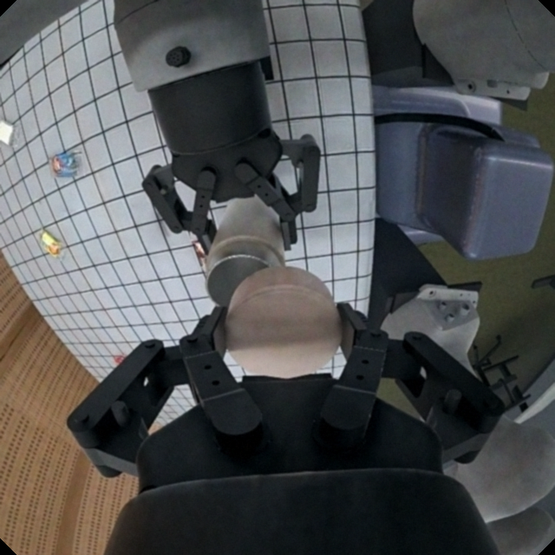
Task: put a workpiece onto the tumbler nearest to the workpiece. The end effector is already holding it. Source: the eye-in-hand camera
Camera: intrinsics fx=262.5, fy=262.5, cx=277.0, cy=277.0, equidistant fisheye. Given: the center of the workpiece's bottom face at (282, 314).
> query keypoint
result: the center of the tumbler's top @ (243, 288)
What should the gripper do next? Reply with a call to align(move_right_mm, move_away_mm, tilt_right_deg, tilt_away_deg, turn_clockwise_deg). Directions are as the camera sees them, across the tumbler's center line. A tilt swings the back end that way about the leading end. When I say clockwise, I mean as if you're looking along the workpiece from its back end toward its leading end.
align(-26.0, 7.7, 1, 11, 0)
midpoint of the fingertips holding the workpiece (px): (282, 320)
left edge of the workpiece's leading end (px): (229, 311)
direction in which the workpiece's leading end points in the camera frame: [-0.01, -0.42, 0.91]
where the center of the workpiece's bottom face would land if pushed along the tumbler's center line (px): (280, 281)
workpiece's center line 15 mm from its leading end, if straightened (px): (283, 332)
